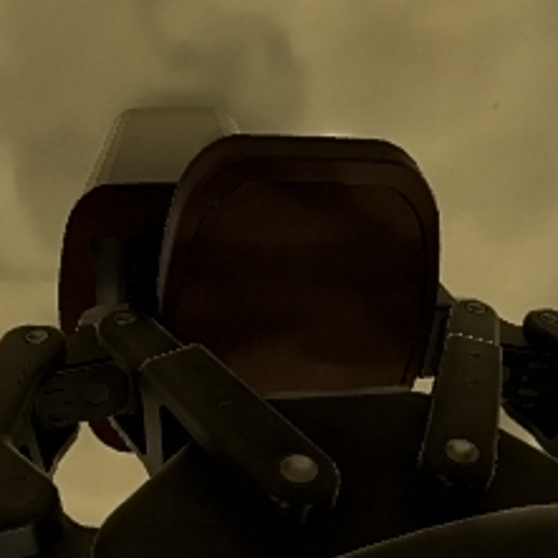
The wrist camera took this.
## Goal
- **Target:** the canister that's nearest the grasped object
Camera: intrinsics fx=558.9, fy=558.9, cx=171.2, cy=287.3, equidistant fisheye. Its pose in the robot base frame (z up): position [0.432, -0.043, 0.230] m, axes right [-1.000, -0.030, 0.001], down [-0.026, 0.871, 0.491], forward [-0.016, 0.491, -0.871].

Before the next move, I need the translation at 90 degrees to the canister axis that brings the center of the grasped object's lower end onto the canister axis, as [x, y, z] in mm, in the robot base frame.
[30.1, 12.6, 0.0]

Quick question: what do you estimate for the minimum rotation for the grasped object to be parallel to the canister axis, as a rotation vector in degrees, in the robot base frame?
[0, -1, 0]

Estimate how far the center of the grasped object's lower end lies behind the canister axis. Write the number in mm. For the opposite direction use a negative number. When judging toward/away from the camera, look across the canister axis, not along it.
-6

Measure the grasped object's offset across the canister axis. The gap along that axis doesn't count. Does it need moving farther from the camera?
Yes.

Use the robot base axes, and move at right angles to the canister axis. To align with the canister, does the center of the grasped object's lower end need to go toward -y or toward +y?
+y

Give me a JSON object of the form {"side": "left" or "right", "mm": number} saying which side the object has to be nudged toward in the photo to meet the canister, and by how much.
{"side": "left", "mm": 32}

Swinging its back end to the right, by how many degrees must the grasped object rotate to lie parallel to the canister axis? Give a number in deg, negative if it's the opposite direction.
+1

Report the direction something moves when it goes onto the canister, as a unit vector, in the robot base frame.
[0.00, 0.00, -1.00]
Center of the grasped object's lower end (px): (293, 321)
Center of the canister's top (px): (175, 339)
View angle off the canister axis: 35 degrees
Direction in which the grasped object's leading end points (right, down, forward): [0.01, -0.49, 0.87]
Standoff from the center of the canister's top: 9 mm
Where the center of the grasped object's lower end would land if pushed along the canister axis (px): (287, 303)
